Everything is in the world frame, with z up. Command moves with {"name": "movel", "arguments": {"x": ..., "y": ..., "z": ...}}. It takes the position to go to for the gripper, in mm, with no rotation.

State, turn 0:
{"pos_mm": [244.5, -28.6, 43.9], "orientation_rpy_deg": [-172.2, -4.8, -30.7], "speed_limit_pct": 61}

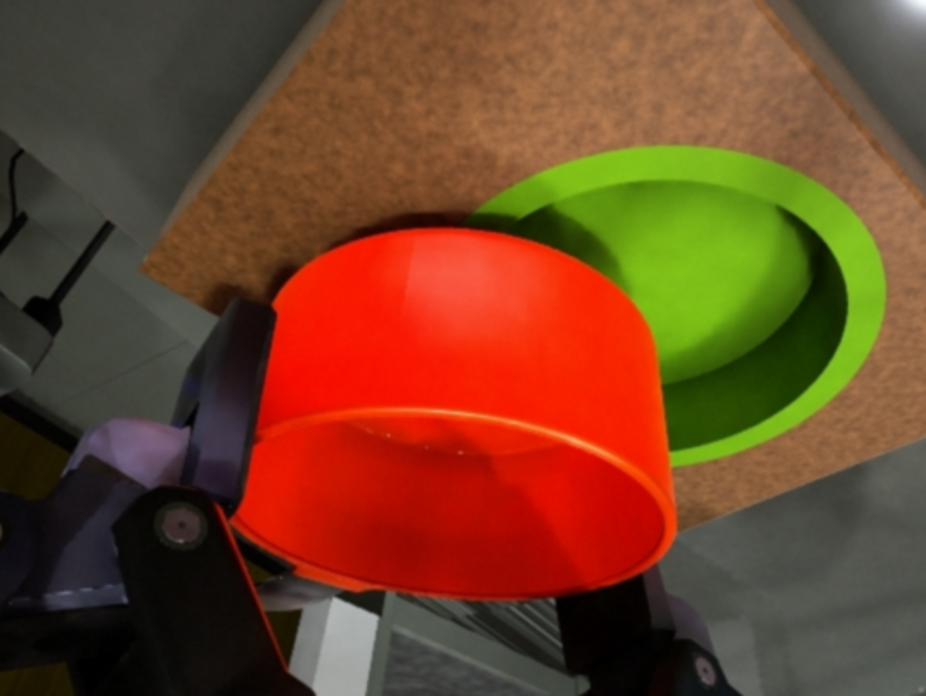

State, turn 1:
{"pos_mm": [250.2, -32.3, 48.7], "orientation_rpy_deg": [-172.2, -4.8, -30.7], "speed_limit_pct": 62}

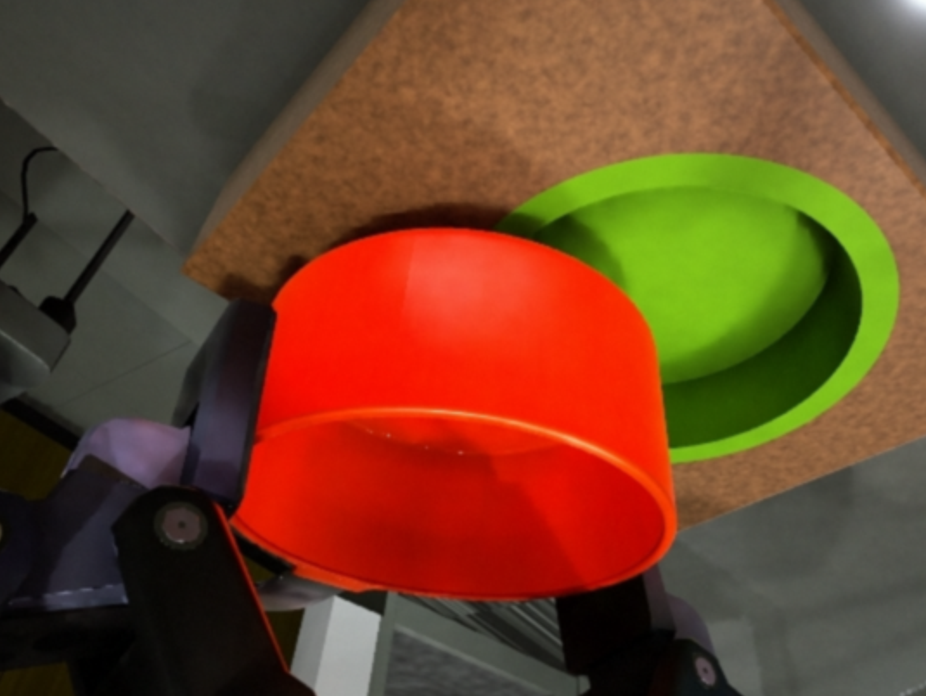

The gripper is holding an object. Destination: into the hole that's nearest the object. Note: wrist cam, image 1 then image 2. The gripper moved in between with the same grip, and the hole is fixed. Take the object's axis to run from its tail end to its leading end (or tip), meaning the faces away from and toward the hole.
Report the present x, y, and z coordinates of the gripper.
[250.2, -32.3, 48.7]

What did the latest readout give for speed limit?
62%
